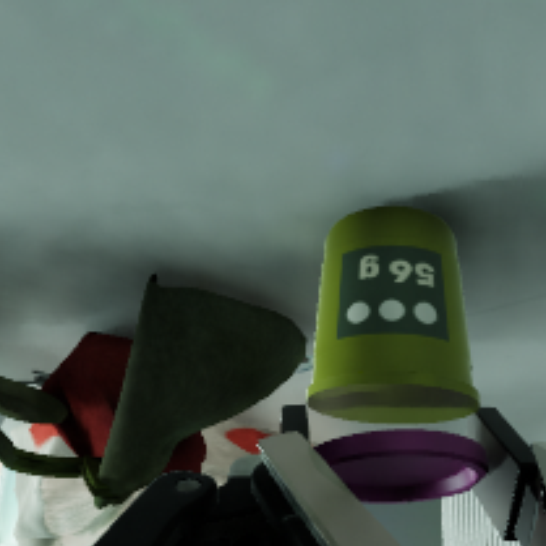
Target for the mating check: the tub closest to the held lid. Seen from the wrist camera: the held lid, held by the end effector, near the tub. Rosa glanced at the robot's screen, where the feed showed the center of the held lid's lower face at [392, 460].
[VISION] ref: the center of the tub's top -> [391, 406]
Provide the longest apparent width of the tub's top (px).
174 px
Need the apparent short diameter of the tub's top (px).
41 px
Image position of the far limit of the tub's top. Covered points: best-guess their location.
[390, 424]
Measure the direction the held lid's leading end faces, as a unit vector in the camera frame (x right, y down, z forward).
[0.00, -0.93, 0.37]
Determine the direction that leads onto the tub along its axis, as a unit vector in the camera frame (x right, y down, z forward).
[0.06, -0.98, 0.20]
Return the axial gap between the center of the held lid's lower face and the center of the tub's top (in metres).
0.0139 m
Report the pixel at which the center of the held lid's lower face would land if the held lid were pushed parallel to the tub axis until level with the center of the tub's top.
[394, 411]
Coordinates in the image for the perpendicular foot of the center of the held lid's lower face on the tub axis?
[389, 457]
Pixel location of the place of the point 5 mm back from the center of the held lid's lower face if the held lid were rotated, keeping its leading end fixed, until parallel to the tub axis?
[392, 478]
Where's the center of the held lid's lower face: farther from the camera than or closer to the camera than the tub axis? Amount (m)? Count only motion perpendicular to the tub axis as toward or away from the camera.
Hard to tell from this view: somewhere between 0.0030 m farther and 0.0160 m farther. A closer look or another angle would help.
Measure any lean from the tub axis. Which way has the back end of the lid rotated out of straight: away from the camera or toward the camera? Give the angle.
Toward the camera, 9°
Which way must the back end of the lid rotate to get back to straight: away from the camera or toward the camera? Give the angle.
Away from the camera, 9°
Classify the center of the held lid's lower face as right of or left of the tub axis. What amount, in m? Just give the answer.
right, 0.0008 m
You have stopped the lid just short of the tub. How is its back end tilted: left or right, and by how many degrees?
Right, 5°
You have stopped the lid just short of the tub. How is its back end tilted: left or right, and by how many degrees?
Right, 5°
